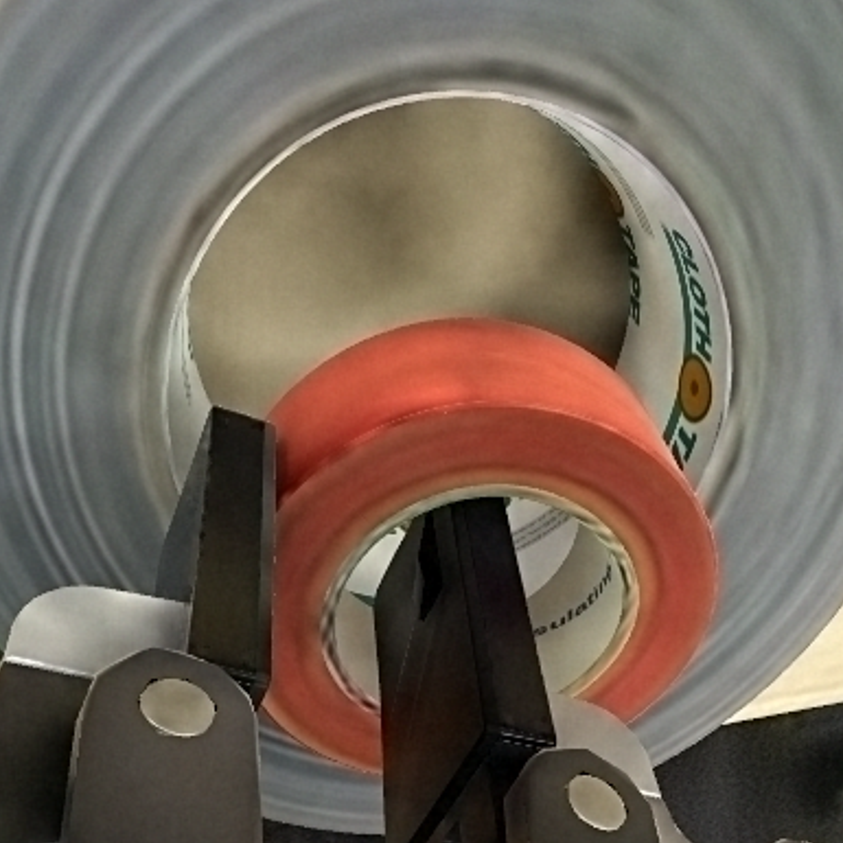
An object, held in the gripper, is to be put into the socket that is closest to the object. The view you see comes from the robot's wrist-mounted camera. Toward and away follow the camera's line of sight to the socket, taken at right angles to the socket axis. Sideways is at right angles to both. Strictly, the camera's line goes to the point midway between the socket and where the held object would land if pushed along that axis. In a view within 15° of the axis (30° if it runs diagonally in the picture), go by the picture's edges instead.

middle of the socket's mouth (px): (455, 404)
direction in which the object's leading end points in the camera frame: [-0.12, -0.58, 0.81]
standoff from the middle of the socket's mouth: 15.0 mm
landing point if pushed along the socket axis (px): (435, 479)

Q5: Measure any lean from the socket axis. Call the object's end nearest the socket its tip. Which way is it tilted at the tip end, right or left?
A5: right

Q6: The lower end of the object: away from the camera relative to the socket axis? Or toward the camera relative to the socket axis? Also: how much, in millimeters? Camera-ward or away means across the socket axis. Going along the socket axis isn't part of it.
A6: away, 8.2 mm

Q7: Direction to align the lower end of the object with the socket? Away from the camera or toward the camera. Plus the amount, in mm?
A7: toward, 8.2 mm

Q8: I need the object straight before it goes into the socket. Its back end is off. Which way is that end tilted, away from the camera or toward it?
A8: Away from the camera.

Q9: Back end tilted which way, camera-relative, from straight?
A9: Away from the camera.
